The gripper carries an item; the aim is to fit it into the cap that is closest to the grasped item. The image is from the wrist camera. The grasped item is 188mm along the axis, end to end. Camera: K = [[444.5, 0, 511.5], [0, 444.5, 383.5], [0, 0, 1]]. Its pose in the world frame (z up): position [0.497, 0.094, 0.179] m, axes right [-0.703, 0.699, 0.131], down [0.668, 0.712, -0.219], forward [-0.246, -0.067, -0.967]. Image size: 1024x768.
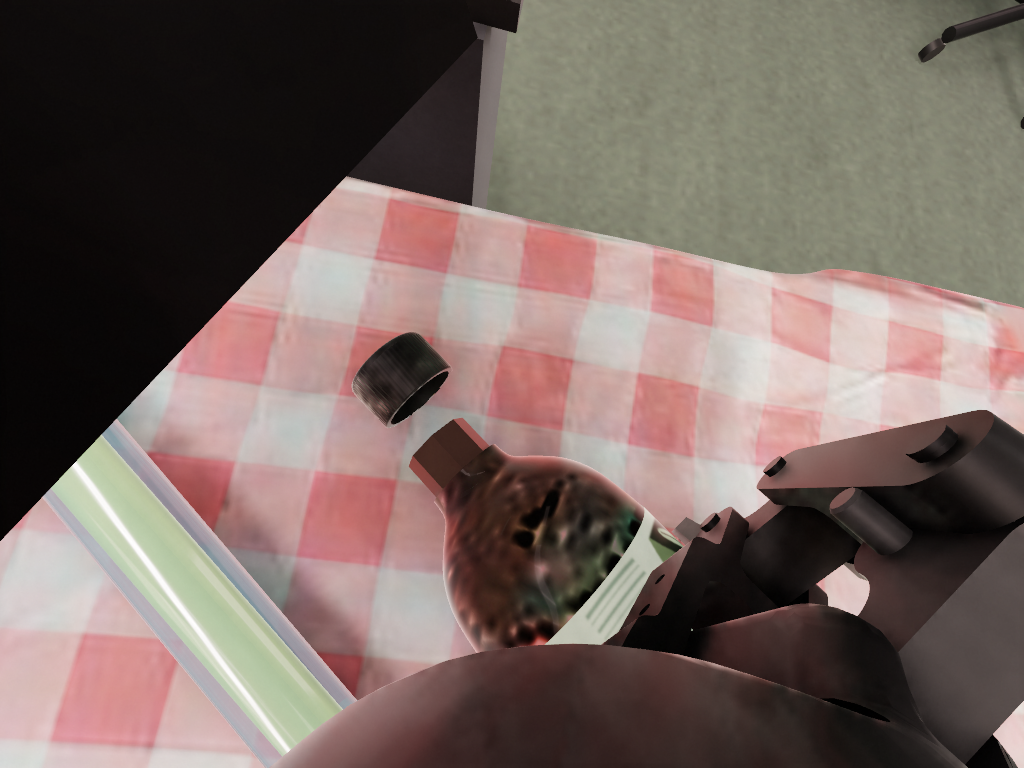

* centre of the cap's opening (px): (420, 397)
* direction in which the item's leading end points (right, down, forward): [-0.70, -0.69, 0.18]
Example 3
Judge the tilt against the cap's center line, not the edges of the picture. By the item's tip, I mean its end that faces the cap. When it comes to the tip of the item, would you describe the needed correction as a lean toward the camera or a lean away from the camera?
Toward
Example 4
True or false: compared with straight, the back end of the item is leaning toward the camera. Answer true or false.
true
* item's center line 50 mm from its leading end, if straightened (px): (542, 553)
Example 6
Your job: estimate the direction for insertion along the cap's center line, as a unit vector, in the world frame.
[0.00, -1.00, 0.00]
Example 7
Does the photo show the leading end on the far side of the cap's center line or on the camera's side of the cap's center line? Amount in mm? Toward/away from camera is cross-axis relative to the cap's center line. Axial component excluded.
far side, 4.0 mm
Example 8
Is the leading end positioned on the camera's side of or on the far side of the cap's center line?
far side
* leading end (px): (435, 441)
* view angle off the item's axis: 78 degrees
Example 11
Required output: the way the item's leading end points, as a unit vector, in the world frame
[-0.01, -0.99, -0.11]
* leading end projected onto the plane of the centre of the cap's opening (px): (408, 412)
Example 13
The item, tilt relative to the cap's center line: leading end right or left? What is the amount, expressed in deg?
0 degrees
